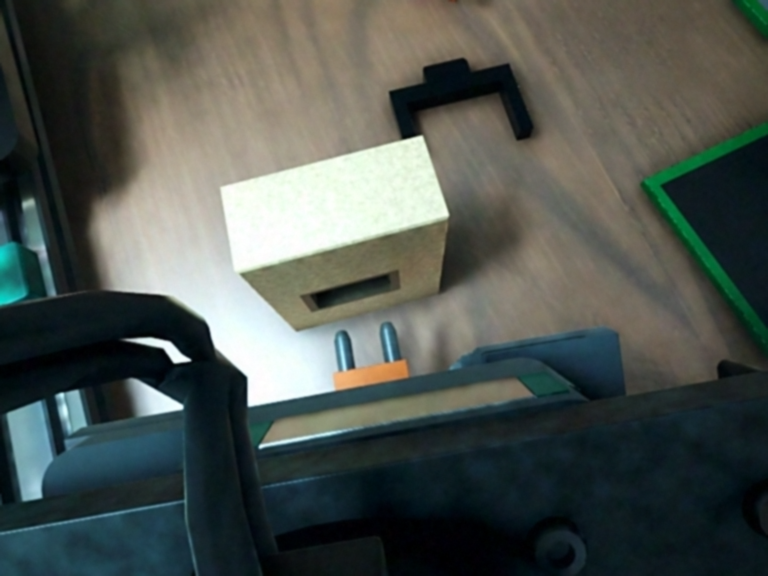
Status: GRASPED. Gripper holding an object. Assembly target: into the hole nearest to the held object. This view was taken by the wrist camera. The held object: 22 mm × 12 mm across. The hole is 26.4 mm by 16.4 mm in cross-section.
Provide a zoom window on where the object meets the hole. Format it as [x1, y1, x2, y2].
[250, 220, 430, 400]
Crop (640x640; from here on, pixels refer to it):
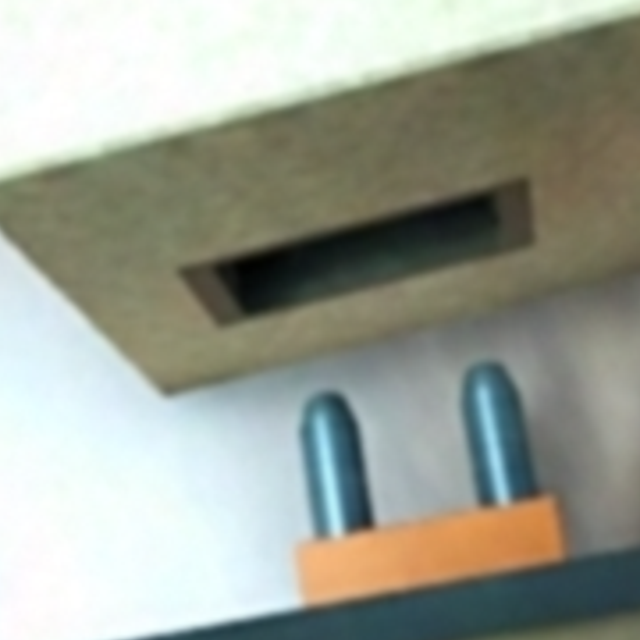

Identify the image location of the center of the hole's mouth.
(365, 256)

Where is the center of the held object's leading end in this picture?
(404, 382)

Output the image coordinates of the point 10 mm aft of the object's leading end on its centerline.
(422, 490)

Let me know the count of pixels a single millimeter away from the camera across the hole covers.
3.4

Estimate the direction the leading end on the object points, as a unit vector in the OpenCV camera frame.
[-0.18, -0.91, 0.38]

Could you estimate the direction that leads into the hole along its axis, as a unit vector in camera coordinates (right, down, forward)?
[-0.25, -0.92, 0.32]

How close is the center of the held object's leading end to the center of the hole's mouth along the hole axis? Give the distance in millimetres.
14.1 mm

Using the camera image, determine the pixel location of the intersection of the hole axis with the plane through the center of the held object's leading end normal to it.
(401, 398)

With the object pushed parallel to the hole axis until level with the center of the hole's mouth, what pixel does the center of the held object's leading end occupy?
(367, 236)

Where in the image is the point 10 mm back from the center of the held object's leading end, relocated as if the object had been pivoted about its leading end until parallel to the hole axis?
(431, 490)

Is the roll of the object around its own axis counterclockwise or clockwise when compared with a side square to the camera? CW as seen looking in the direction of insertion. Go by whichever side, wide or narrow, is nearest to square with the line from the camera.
counterclockwise

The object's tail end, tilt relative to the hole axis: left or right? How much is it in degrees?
4° left

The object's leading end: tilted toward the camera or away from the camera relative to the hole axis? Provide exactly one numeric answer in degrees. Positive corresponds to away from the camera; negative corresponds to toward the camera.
4

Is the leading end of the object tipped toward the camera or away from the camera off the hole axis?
away

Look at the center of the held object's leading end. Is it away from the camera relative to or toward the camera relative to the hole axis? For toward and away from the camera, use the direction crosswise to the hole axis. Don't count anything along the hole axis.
toward

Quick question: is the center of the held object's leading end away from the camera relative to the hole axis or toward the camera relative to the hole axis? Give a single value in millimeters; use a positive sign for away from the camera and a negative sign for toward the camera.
-5.5

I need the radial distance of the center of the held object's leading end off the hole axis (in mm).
5.5

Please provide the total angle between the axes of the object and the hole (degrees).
6
